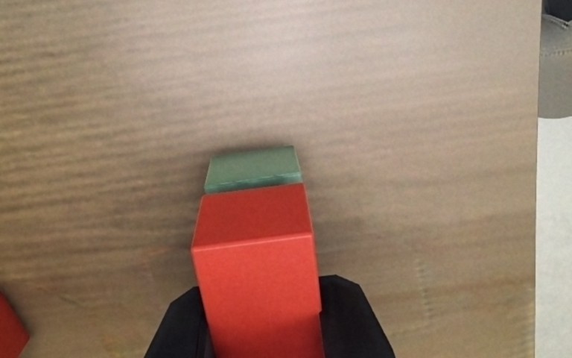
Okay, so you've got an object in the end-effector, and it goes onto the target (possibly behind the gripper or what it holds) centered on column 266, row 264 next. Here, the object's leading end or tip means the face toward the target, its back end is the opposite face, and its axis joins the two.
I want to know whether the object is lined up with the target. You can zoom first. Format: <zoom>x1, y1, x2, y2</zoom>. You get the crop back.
<zoom>100, 18, 440, 358</zoom>
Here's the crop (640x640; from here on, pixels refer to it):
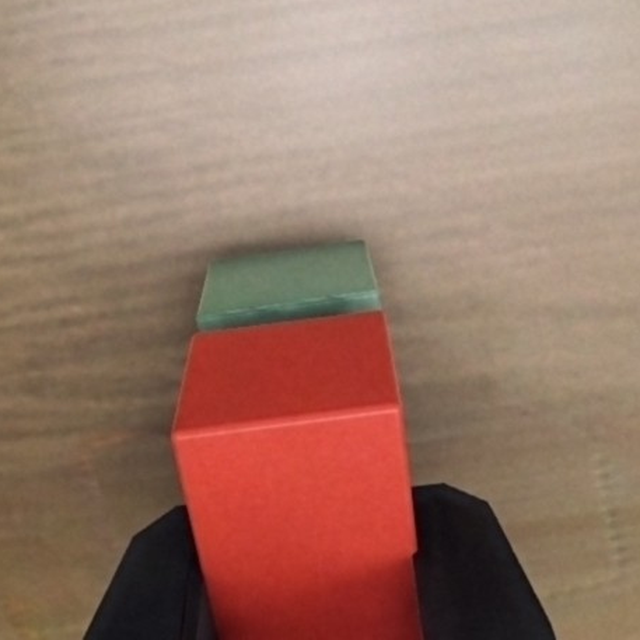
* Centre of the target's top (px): (313, 463)
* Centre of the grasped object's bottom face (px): (313, 480)
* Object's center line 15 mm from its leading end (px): (314, 537)
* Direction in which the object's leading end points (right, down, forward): [-0.05, -0.42, 0.91]
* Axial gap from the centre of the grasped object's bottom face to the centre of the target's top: 5.7 mm
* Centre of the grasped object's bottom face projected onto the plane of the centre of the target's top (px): (312, 463)
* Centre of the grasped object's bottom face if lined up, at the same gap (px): (313, 480)
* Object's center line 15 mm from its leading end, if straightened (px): (316, 530)
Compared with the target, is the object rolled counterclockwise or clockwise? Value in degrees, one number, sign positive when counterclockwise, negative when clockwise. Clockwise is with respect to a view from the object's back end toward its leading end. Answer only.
0
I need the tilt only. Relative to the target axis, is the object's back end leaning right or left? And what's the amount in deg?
1° left
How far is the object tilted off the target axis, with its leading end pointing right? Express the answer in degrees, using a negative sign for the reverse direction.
1
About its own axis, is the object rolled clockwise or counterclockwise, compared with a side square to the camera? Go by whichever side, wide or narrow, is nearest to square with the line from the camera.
Counterclockwise
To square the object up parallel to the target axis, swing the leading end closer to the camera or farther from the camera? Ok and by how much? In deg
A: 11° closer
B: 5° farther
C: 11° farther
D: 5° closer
B
